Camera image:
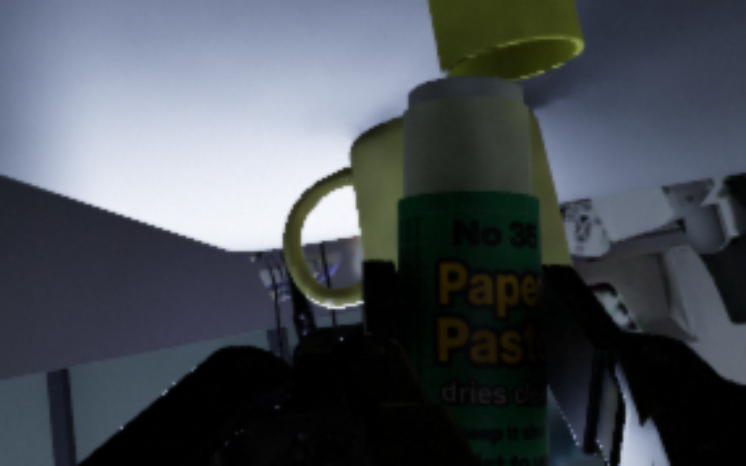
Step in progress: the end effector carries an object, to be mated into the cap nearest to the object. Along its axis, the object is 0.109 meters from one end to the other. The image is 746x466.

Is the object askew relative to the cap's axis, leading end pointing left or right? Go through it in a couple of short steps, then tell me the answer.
Leading end at [464, 91]
50 mm back along its center line: [469, 321]
If it were straight, that would be at [509, 318]
The difference has a component of 39.0 px left
At about 4.89 px/mm, that's 39.0 / 4.89 = 8.0 mm
Its tail end leans asin(8.0 / 50) = 9° that way, so its leading end points right
=> Right
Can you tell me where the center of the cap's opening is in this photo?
[511, 63]
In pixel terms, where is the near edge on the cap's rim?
[510, 44]
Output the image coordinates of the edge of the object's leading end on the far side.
[468, 106]
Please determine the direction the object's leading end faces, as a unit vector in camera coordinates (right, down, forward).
[0.02, -0.98, 0.18]
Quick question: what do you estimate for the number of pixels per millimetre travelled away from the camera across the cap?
1.3
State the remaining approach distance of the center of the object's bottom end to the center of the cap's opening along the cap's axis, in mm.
4.0 mm
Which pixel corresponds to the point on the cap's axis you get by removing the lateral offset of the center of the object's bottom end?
[515, 80]
